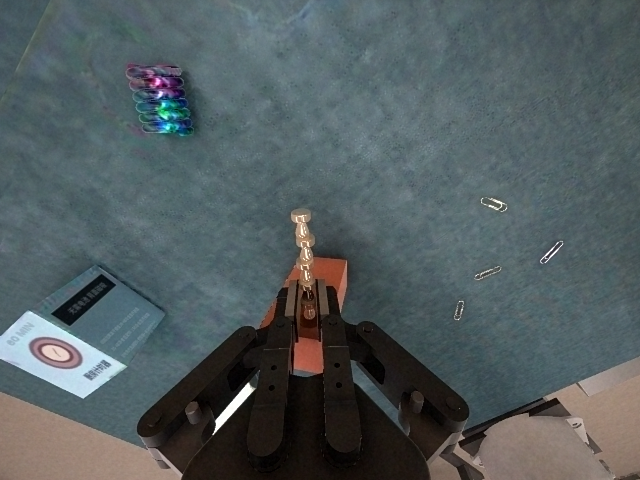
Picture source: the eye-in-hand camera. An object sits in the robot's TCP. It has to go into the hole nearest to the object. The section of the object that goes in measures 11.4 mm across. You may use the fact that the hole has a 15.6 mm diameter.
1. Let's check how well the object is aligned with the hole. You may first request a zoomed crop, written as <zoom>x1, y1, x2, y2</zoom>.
<zoom>250, 250, 350, 350</zoom>
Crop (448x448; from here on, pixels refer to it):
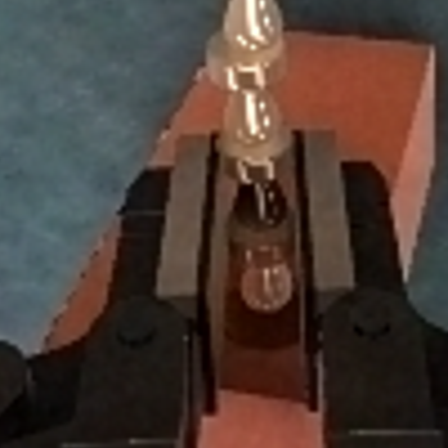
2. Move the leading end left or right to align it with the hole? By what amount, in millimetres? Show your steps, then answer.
Leading end at (267, 298), hole at (270, 312)
Gap along the axis ≈ 0.2 mm
Pushed straight in, it lands at (267, 299)
Its miss has a component of 2.1 px left
Scale that way ≈ 6.2 px/mm
Offset = 2.1 / 6.2 = 0.3 mm
So: 0.3 mm right
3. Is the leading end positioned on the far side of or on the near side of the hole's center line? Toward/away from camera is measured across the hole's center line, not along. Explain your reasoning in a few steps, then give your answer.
Leading end at (267, 298), hole at (270, 312)
Gap along the axis ≈ 0.2 mm
Pushed straight in, it lands at (267, 299)
Its miss has a component of 12.6 px to the far side
Scale that way ≈ 4.44 px/mm
Offset = 12.6 / 4.44 = 2.8 mm
So: far side
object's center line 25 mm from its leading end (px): (257, 177)
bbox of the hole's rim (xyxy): [222, 277, 319, 348]
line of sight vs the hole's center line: 46°
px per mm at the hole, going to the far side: 4.5
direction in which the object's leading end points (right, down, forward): [0.04, 0.88, 0.48]
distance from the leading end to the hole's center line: 2.9 mm
